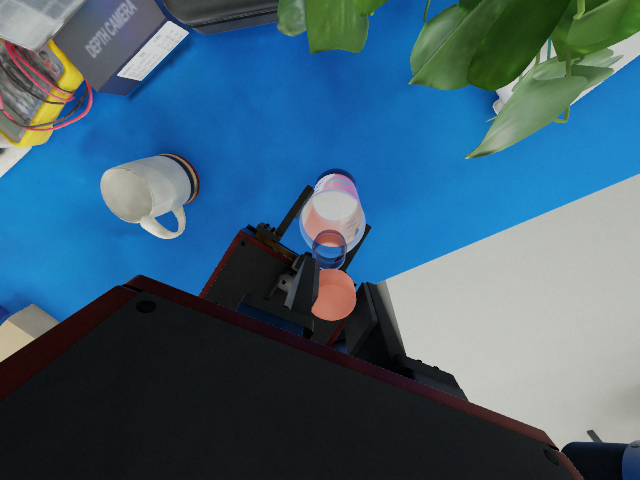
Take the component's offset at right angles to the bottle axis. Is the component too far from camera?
Yes
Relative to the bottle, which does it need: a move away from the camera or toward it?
toward
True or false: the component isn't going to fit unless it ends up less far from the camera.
True
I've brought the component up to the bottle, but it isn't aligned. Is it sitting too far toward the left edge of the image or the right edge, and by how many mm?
The right edge, 3.5 mm
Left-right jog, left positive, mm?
3.5 mm
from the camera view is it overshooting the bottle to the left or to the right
to the right
